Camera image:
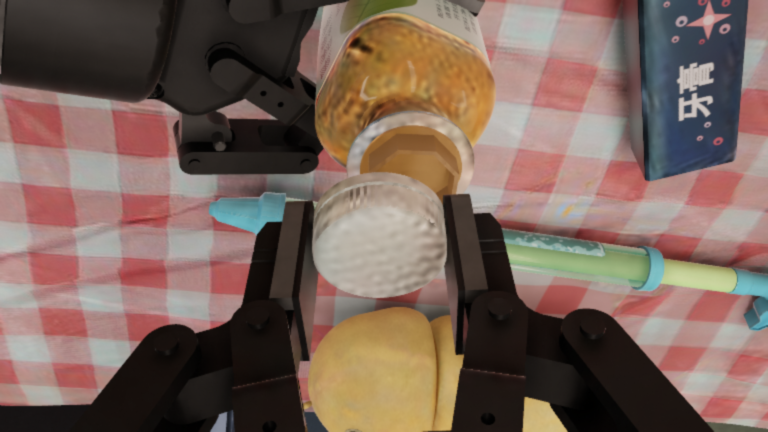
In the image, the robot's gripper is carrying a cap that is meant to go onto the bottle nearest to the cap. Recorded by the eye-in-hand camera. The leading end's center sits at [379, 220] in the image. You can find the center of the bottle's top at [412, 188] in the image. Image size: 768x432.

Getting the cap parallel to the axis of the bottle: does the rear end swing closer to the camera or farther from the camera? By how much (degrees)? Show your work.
If it were straight, the cap would be seen about 39° from end-on
It's seen about 46° from end-on
Its rear end leans 46 - 39 = 7° farther from the camera, so its leading end points closer to the camera
Answer: closer, 7 degrees
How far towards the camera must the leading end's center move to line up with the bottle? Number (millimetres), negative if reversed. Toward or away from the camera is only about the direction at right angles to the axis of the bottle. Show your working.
Leading end at [379, 220], bottle at [412, 188]
Gap along the axis ≈ 30.6 mm
Pushed straight on, it lands at [376, 157]
Its miss has a component of 33.8 px closer to the camera
Scale that way ≈ 2.63 px/mm
Offset = 33.8 / 2.63 = 12.9 mm
Answer: -12.9
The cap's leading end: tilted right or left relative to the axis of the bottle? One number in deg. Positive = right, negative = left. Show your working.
Leading end at [379, 220]
10 mm back along its center line: [379, 248]
If it were straight, that would be at [380, 244]
The difference has a component of 0.9 px left
At about 3.84 px/mm, that's 0.9 / 3.84 = 0.2 mm
Its rear end leans asin(0.2 / 10) = 1° that way, so its leading end points right
Answer: 1
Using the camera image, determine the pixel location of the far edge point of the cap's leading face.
[384, 263]
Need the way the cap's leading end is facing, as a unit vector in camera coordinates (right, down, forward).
[-0.02, -0.71, 0.70]
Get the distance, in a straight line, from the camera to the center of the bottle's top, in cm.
22.1 cm
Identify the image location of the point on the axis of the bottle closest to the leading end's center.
[420, 252]
